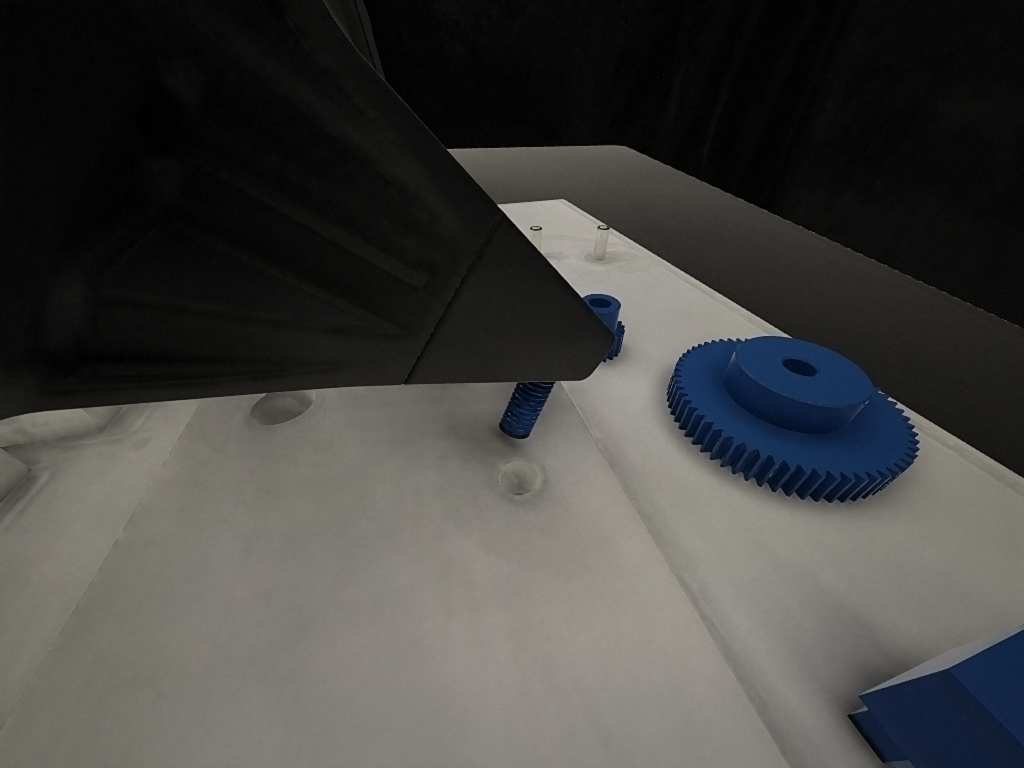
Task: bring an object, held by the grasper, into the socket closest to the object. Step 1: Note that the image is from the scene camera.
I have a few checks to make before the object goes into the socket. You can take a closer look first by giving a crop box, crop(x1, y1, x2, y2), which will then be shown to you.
crop(420, 350, 600, 530)
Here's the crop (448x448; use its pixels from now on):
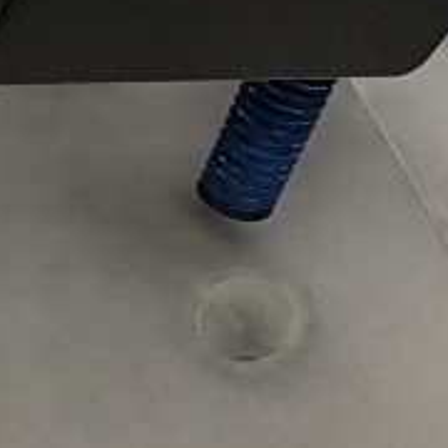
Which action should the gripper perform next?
Tilt the object's rear end 22° to the left and 13° toward the viewer, pivoting on its lower end. Shift the object 0.8 mm to the right and 9.8 mm toward the viewer. Then slide it straight in.
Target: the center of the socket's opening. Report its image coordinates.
(244, 317)
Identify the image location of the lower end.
(234, 197)
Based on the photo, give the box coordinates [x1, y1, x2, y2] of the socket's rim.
[196, 278, 292, 359]
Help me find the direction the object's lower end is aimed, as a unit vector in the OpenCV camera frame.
[-0.36, 0.83, 0.42]
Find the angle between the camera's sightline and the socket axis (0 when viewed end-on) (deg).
35
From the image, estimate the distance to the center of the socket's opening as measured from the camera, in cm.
8.4 cm
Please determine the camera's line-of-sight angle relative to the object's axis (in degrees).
59
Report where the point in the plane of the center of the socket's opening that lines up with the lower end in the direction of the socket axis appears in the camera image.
(235, 235)
